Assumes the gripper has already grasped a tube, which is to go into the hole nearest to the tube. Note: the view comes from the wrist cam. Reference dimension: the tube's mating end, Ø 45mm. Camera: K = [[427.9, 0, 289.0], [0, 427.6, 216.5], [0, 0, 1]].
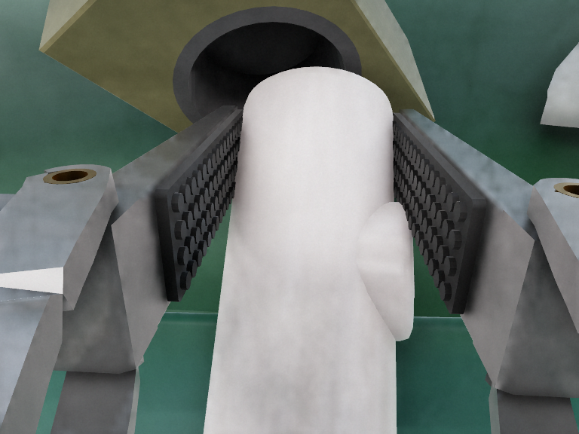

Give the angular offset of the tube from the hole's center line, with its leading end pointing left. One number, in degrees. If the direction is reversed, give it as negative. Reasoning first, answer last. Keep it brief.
Leading end at (317, 110)
50 mm back along its center line: (308, 269)
If it were straight, that would be at (345, 260)
The difference has a component of 37.1 px left
At about 3.82 px/mm, that's 37.1 / 3.82 = 9.7 mm
Its rear end leans asin(9.7 / 50) = 11° that way, so its leading end points right
So: -11
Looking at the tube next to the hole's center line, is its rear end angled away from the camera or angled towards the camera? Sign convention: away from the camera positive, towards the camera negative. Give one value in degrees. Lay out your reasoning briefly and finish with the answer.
If it were straight, the tube would be seen about 50° from end-on
It's seen about 56° from end-on
Its rear end leans 56 - 50 = 6° away from the camera, so its leading end points towards the camera
So: 6
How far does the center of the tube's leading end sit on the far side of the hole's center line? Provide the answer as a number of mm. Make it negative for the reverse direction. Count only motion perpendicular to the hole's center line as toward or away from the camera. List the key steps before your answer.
Leading end at (317, 110), hole at (269, 89)
Gap along the axis ≈ 4.4 mm
Pushed straight in, it lands at (315, 99)
Its miss has a component of 17.1 px away from the camera
Scale that way ≈ 2.3 px/mm
Offset = 17.1 / 2.3 = 7.4 mm
So: 7.4
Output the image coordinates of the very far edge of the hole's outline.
(279, 137)
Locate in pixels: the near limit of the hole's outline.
(254, 23)
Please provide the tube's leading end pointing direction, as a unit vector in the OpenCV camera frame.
[0.07, -0.94, 0.33]
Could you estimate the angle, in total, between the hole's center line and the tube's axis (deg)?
13 deg
